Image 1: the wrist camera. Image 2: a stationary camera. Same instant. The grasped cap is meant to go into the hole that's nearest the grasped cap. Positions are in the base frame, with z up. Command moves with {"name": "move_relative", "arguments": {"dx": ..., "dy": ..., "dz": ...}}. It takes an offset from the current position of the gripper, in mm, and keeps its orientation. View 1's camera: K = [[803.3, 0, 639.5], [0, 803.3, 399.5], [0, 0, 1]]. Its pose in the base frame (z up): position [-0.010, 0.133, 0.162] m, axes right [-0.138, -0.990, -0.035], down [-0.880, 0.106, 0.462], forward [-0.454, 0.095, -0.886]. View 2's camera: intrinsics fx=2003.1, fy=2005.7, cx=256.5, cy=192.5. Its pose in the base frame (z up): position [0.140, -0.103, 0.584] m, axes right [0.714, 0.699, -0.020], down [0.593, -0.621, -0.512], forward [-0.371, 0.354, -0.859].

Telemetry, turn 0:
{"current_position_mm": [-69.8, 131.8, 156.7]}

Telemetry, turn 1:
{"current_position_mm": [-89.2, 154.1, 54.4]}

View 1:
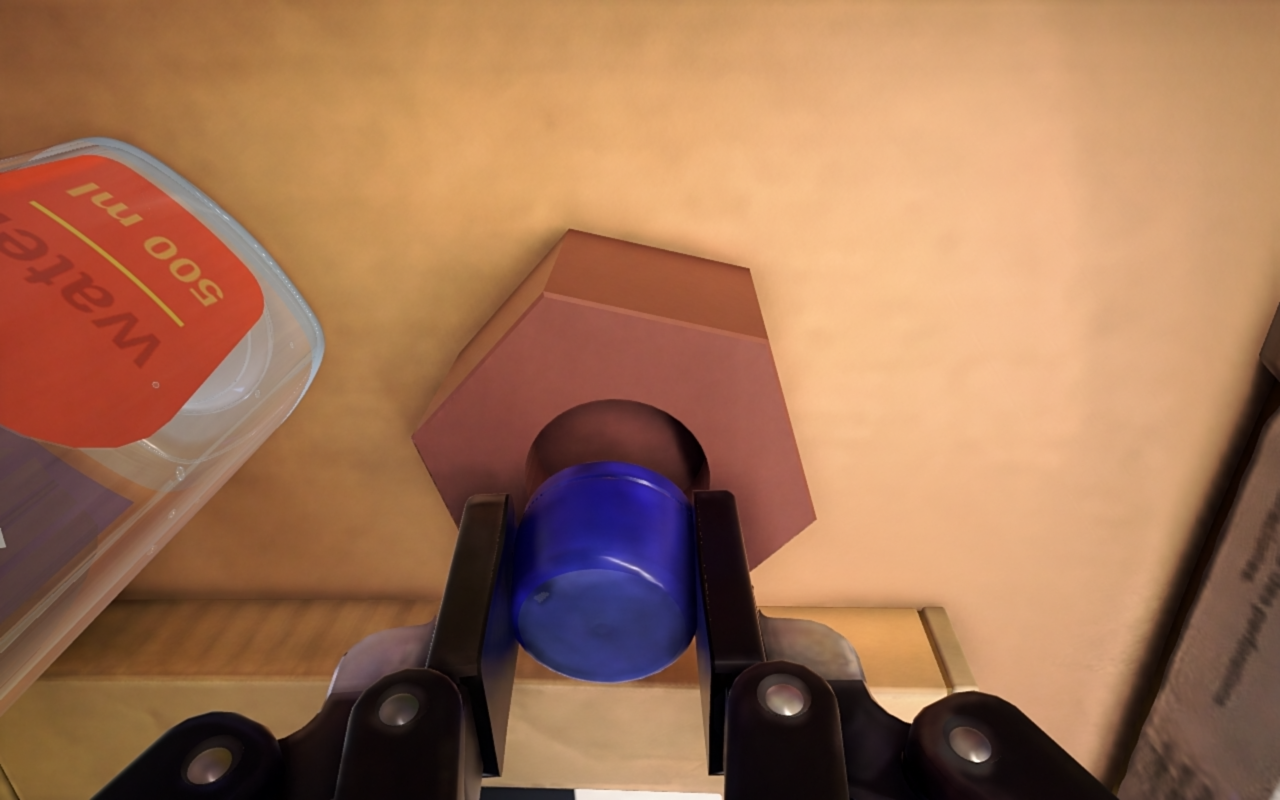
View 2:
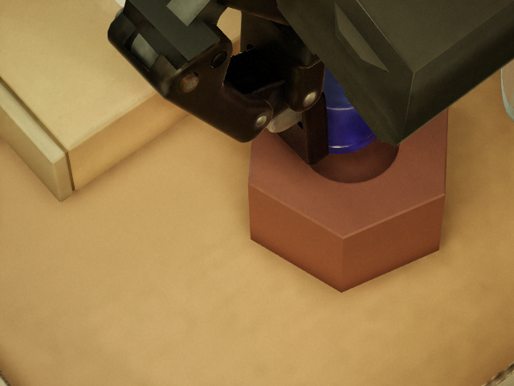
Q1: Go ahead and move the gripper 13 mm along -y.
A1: {"name": "move_relative", "arguments": {"dx": 0.0, "dy": -13.0, "dz": 0.0}}
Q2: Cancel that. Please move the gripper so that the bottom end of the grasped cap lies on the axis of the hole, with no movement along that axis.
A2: {"name": "move_relative", "arguments": {"dx": 5.6, "dy": -1.6, "dz": 0.0}}
